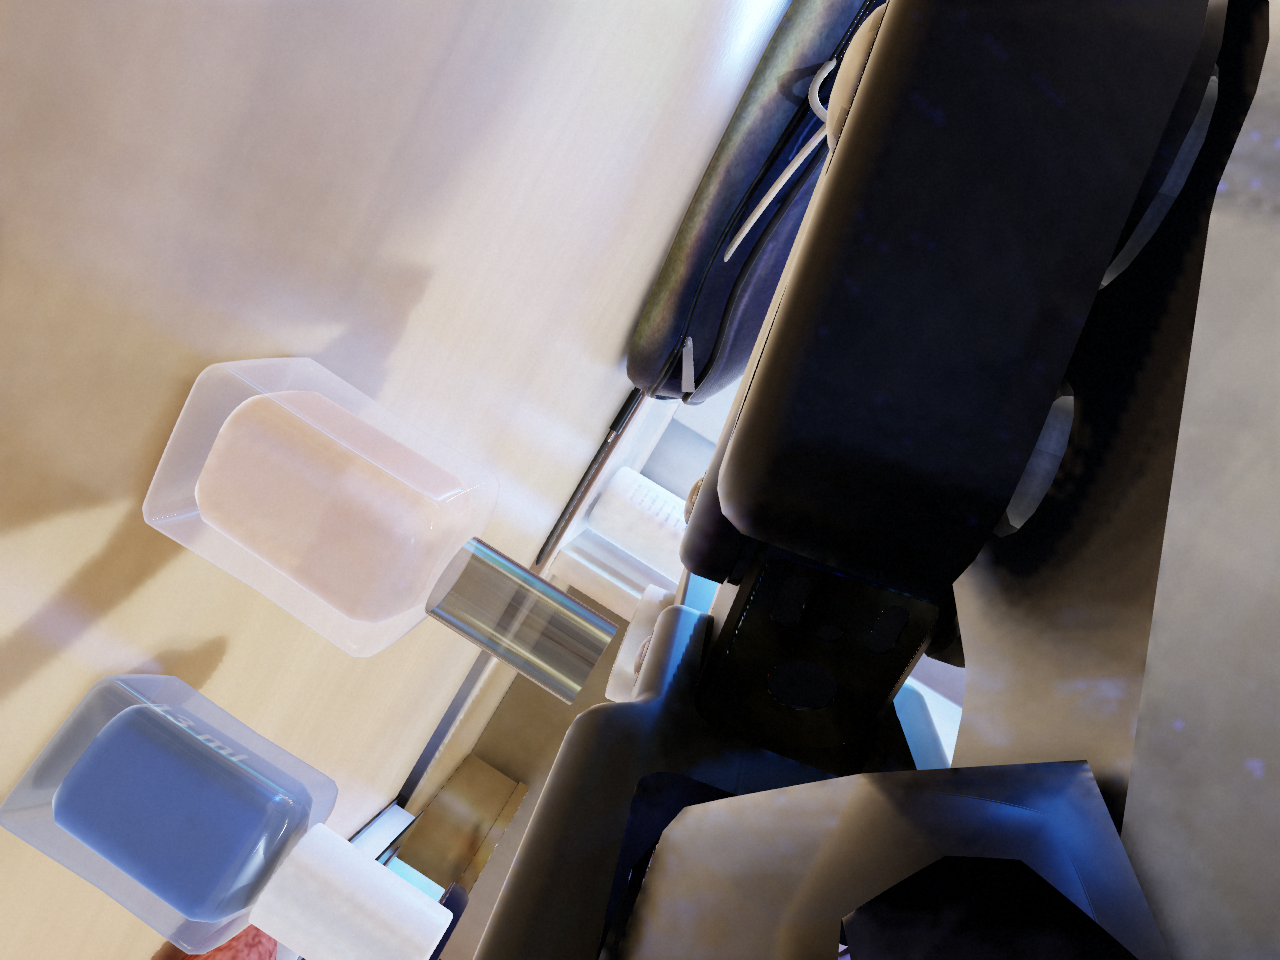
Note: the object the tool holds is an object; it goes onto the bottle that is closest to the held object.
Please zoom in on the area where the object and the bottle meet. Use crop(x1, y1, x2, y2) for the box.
crop(480, 480, 760, 760)
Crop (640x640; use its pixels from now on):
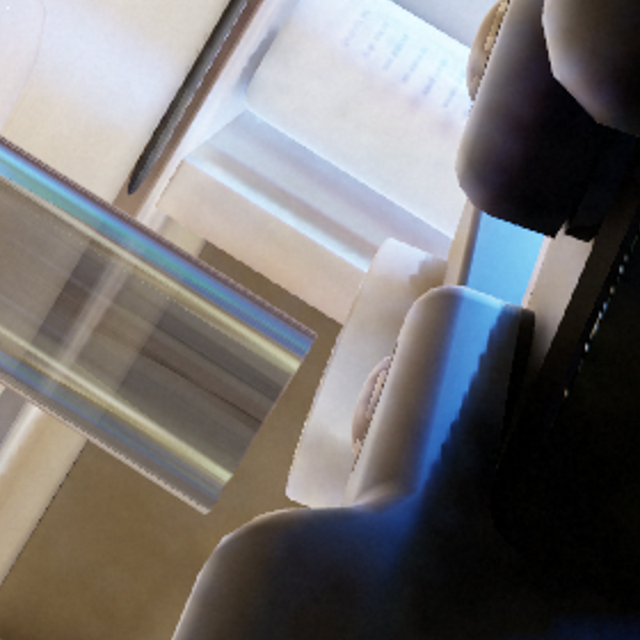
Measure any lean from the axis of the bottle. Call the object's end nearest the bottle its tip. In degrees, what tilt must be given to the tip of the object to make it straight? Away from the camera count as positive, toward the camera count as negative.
-6°
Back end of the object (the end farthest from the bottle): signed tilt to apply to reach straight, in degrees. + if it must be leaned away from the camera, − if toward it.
6°
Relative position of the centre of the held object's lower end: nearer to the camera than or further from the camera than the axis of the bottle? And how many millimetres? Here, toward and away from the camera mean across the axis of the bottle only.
Unclear from this view: probably between 22 mm nearer and 4 mm further. I'd look again from closer, or from another side.
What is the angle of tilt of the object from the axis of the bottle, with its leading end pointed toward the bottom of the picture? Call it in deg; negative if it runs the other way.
+10
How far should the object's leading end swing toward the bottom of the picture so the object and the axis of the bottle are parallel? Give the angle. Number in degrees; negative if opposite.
-10
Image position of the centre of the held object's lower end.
(337, 365)
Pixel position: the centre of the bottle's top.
(263, 424)
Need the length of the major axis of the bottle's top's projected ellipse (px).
211
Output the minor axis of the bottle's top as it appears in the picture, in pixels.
3
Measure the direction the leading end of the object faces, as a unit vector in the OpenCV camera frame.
[-0.93, -0.35, 0.13]
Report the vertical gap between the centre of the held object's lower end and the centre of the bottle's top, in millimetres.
2
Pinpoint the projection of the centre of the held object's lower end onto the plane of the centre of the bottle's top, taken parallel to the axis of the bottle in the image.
(310, 348)
